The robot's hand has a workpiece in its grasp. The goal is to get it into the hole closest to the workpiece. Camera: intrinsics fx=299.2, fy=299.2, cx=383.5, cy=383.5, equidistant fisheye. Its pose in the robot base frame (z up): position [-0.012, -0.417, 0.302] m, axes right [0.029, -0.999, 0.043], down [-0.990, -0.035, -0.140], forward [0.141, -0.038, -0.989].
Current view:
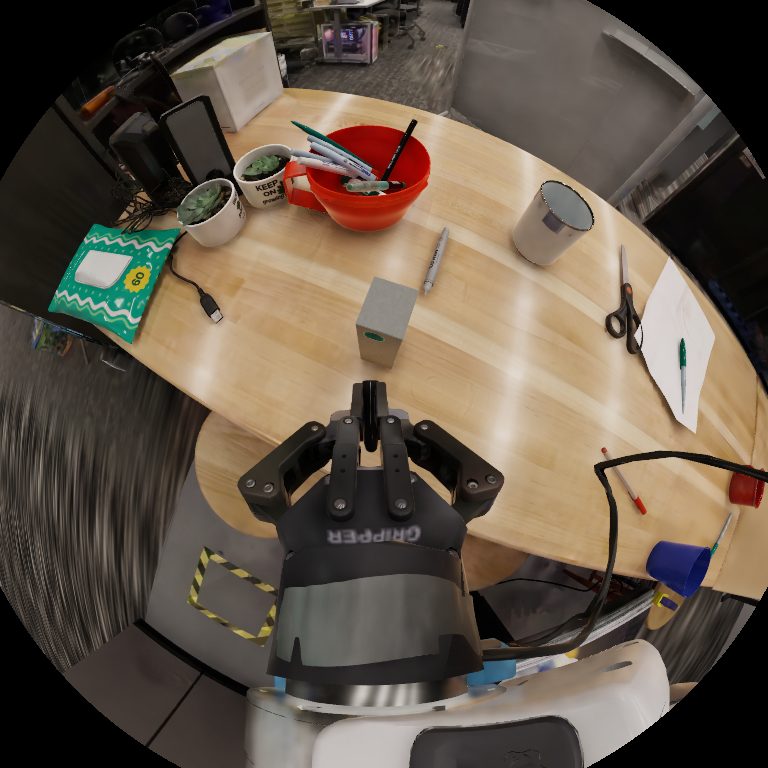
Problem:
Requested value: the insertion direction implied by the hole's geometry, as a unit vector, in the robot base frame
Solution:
[0.96, -0.29, 0.00]
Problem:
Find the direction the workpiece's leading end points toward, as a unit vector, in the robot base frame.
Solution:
[1.00, 0.05, 0.04]
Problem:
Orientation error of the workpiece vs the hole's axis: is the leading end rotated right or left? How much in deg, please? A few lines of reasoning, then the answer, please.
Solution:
Leading end at [370, 381]
50 mm back along its center line: [371, 451]
If it were straight, that would be at [347, 448]
The difference has a component of 24.1 px right
At about 1.43 px/mm, that's 24.1 / 1.43 = 16.9 mm
Its tail end leans asin(16.9 / 50) = 20° that way, so its leading end points left
Answer: 20° left
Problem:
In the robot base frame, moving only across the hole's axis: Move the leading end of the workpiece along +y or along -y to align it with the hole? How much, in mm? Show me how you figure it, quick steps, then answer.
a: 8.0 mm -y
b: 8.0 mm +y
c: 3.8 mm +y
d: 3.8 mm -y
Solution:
Move right ≈ -8.4 mm, along [-0.29, -0.95, -0.07]
Move farther from the camera ≈ -0.3 mm, along [0.02, 0.07, -1.00]
y: -8.4 × -0.95 + -0.3 × 0.07 = 8.0 mm
Answer: b
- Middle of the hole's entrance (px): [373, 336]
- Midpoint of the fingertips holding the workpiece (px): [369, 394]
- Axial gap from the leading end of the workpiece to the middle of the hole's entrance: 31.5 mm
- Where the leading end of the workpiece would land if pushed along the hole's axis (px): [384, 340]
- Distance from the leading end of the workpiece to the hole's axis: 8.4 mm
